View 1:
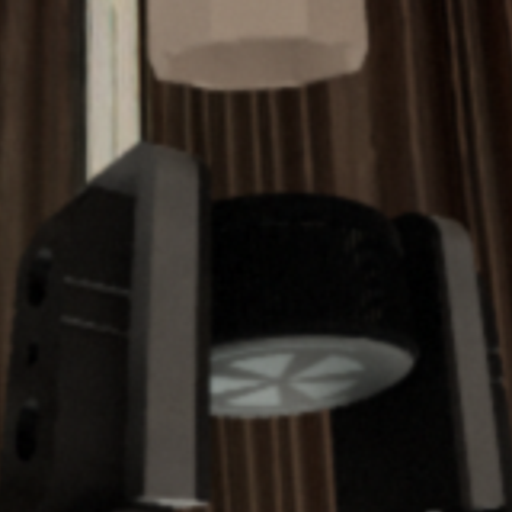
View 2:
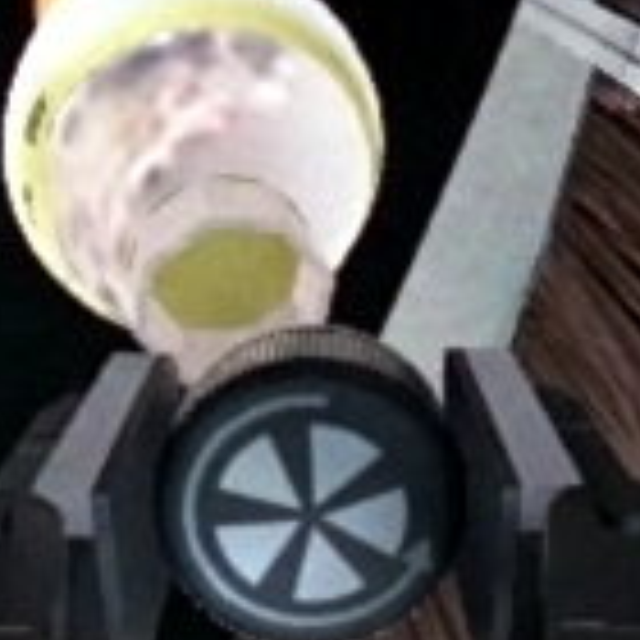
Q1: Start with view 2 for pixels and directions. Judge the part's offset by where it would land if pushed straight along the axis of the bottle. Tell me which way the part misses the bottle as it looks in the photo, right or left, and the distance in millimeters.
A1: Right, 3.7 millimeters
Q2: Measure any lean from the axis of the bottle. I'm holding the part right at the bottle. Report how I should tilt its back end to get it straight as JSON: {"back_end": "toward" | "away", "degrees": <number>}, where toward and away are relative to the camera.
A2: {"back_end": "away", "degrees": 21.4}
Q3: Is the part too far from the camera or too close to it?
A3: Too far from the camera, by 9.7 mm.
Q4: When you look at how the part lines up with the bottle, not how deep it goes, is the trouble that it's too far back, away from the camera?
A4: Yes
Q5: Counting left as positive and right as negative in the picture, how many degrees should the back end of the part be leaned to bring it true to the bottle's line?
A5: -6.6°
